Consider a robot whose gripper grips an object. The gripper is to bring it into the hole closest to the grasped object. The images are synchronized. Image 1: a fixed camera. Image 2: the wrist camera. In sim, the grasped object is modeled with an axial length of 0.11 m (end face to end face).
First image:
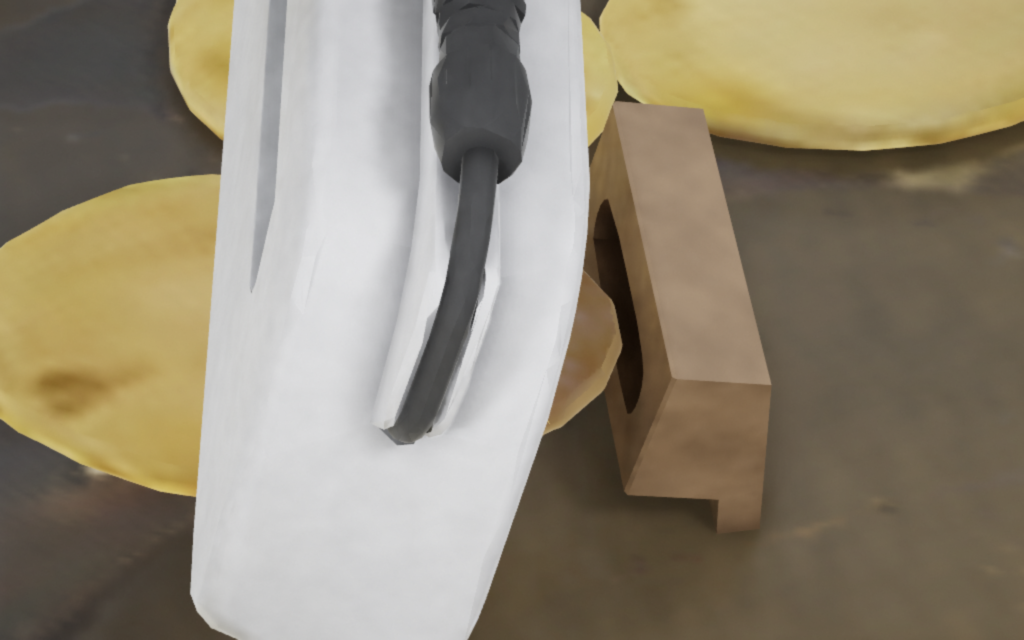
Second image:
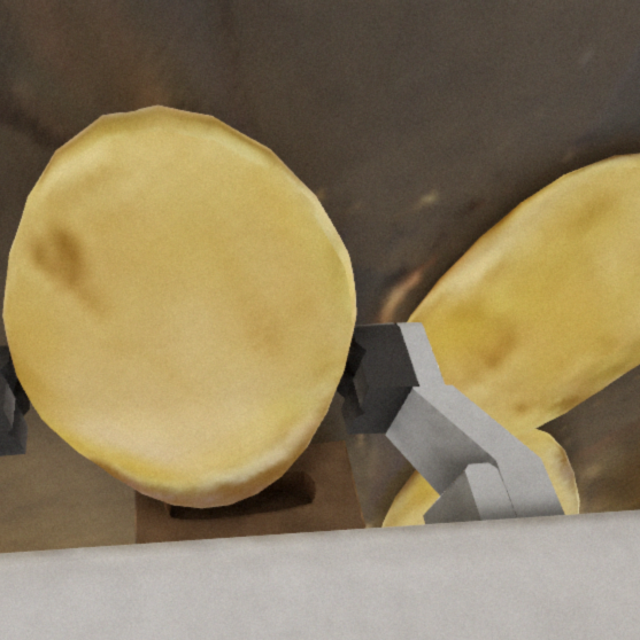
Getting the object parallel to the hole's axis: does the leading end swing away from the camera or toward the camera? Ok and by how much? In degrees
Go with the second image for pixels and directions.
away, 5°

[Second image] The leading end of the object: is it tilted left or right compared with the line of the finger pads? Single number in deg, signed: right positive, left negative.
7
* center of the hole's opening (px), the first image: (618,301)
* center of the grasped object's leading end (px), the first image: (618,329)
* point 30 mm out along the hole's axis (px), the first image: (445,290)
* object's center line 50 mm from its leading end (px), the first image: (319,328)
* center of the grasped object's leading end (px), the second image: (214,498)
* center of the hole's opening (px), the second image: (239,495)
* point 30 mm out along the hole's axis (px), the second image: (233,445)
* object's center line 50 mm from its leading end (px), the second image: (193,387)
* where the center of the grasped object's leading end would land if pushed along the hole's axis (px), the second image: (214,500)
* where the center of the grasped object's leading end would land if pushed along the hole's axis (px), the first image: (625,330)
